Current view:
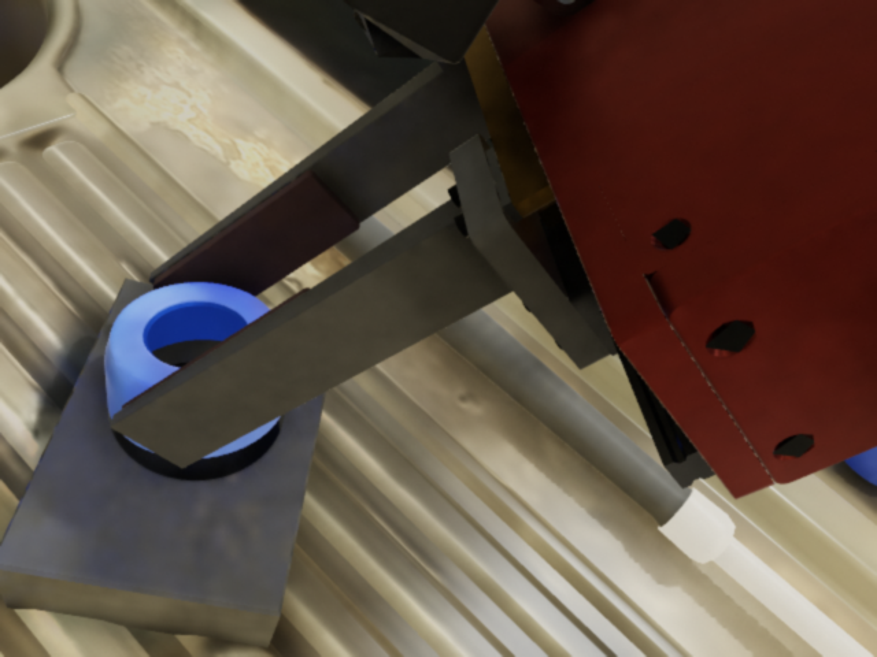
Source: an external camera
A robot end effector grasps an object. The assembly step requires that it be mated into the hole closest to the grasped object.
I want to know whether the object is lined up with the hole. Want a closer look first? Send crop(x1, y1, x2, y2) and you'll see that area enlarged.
crop(40, 280, 330, 570)
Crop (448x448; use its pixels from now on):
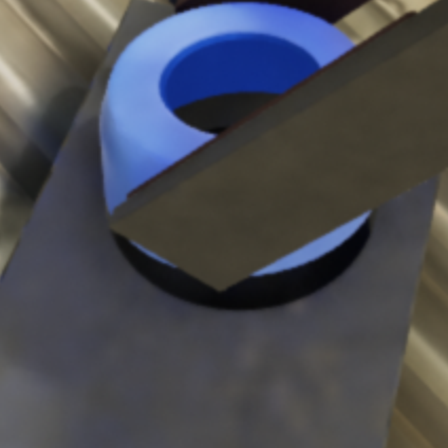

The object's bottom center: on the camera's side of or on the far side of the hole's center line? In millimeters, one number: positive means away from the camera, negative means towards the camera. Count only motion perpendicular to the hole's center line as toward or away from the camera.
-1

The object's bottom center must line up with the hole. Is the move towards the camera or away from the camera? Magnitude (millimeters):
away, 1 mm

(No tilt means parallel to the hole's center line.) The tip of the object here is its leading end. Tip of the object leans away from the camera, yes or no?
No

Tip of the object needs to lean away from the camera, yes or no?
Yes
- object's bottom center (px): [247, 173]
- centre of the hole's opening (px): [247, 190]
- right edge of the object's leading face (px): [381, 173]
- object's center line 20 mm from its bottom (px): [243, 86]
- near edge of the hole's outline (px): [237, 310]
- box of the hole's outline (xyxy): [105, 86, 377, 309]
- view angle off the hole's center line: 31.6°
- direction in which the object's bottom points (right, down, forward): [-0.18, 0.74, 0.65]
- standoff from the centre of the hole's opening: 7 mm
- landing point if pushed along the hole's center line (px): [245, 196]
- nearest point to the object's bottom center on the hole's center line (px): [248, 168]
